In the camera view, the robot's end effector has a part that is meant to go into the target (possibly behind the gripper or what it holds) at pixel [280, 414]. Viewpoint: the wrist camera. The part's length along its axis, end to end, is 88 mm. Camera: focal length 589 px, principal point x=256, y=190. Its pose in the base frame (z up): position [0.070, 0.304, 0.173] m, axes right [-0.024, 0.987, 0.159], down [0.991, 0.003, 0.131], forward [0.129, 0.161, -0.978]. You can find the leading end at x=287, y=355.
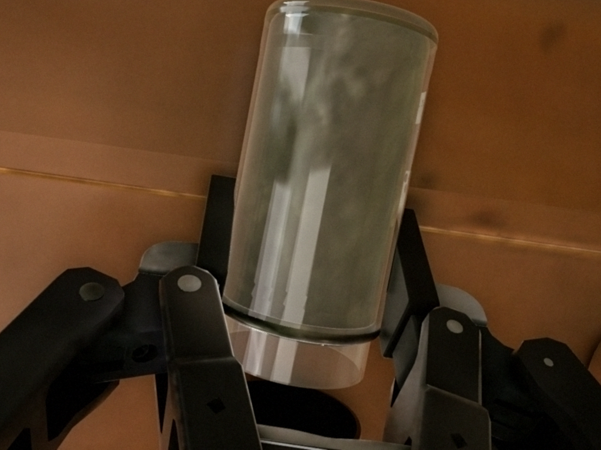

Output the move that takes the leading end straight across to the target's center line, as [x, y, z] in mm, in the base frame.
[0.2, 1.5, -6.5]
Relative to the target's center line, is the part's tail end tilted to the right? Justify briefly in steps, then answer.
Leading end at x=287, y=355
50 mm back along its center line: x=323, y=168
If it were straight, that would be at x=308, y=166
The difference has a component of 15.5 px to the right
At about 3.95 px/mm, that's 15.5 / 3.95 = 3.9 mm
Its tail end leans asin(3.9 / 50) = 4° that way, so its leading end points to the left
So: Yes
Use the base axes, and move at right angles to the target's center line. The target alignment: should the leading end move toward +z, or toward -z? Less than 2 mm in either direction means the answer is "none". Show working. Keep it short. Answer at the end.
Move to the right ≈ -0.2 mm, along [0.07, 0.96, 0.25]
Move further from the camera ≈ 6.7 mm, along [0.02, 0.25, -0.97]
z: -0.2 × 0.25 + 6.7 × -0.97 = -6.5 mm
So: -z
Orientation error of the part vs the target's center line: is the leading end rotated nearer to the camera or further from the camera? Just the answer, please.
Nearer
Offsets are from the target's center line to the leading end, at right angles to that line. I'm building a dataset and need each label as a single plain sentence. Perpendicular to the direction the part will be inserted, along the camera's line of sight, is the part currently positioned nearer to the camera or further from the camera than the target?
It is positioned nearer to the camera.
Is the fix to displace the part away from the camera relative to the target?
Yes
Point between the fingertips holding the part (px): x=304, y=216
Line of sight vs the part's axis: 72 degrees
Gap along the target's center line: 19.5 mm
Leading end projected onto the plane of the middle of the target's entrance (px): x=279, y=426
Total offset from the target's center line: 6.7 mm
